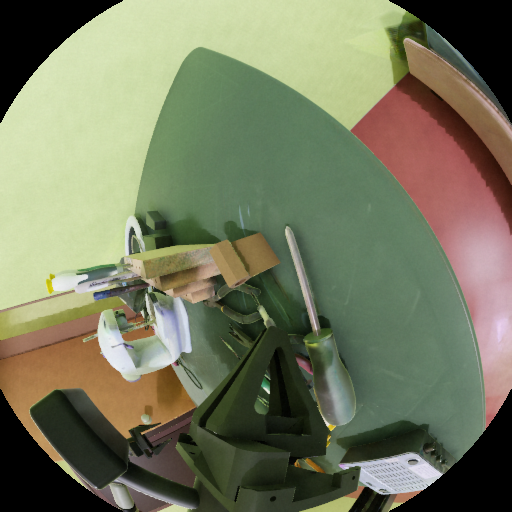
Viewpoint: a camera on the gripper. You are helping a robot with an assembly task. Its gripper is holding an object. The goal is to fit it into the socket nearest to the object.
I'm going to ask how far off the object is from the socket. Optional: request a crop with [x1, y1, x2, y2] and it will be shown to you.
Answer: [200, 250, 300, 350]
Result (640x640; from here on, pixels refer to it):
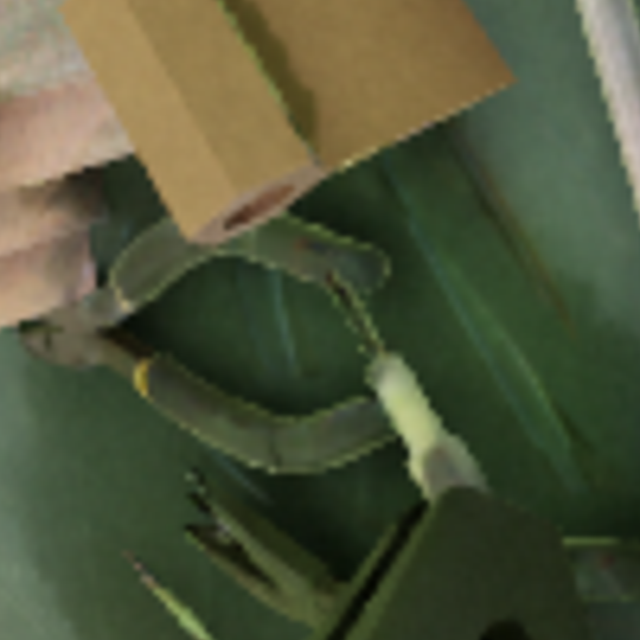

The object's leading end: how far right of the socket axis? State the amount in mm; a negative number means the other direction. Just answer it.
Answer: +3.0

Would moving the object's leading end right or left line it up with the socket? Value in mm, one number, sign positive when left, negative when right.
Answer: +3.0

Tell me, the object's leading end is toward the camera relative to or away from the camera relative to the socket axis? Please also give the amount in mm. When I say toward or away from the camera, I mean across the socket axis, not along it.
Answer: Hard to tell from this view: somewhere between 1.0 mm toward and 13.0 mm away. A closer look or another angle would help.

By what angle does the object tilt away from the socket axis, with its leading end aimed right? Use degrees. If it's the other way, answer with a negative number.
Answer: +2

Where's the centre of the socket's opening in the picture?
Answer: (259, 206)

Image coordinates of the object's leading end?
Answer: (329, 270)

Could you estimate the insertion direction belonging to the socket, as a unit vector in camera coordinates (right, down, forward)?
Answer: [-0.52, -0.81, 0.29]

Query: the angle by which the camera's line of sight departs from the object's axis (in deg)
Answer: 81

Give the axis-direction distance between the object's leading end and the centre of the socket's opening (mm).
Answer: 9.5

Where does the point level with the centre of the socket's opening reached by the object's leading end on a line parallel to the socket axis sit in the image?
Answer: (286, 199)

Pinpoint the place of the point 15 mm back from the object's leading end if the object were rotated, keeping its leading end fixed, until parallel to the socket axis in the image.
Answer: (399, 385)

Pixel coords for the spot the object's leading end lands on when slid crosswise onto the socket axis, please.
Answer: (303, 279)
